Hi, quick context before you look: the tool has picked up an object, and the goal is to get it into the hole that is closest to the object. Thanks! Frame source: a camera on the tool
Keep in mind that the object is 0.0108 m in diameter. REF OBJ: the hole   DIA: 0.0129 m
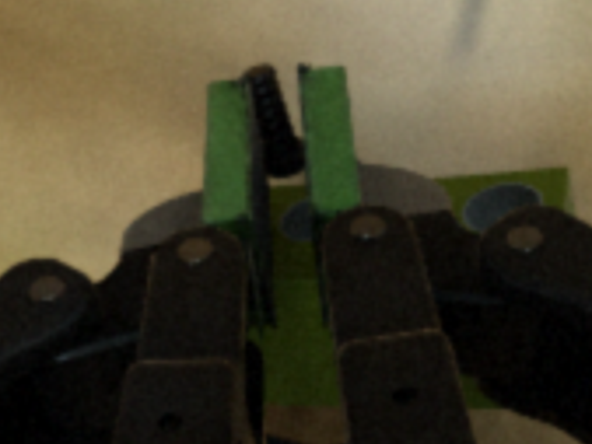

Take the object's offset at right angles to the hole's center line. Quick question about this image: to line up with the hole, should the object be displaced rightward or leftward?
It should be displaced rightward.
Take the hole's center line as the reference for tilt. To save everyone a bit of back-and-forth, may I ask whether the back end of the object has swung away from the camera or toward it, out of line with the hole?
Away
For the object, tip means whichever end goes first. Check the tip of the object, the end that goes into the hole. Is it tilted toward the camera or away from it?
Toward the camera
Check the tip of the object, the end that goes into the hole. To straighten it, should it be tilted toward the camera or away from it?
Away from it
